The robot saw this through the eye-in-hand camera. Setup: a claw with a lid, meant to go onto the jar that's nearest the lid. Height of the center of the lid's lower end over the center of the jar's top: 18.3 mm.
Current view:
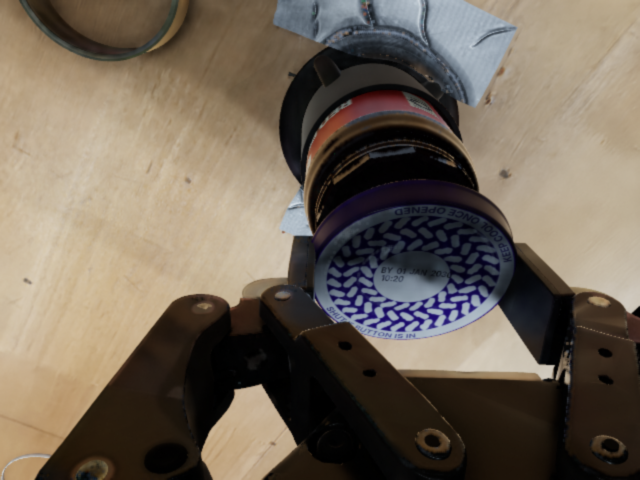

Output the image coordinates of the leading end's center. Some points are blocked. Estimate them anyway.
(408, 259)
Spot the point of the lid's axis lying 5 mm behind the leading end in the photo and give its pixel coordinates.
(410, 270)
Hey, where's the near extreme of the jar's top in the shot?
(377, 156)
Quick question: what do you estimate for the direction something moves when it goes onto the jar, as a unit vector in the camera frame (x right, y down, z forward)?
[0.01, -0.47, 0.88]
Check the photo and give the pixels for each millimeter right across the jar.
2.8
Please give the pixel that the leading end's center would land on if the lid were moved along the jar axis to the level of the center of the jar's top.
(400, 233)
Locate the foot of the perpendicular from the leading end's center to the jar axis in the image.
(406, 256)
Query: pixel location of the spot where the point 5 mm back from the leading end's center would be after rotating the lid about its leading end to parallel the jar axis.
(410, 267)
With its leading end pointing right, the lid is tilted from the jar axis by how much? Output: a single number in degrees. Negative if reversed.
+5
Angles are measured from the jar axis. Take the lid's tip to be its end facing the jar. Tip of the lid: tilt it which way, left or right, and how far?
5° to the left
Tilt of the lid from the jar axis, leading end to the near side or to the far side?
near side
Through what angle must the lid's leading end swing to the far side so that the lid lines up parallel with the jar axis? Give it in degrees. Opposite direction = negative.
+15
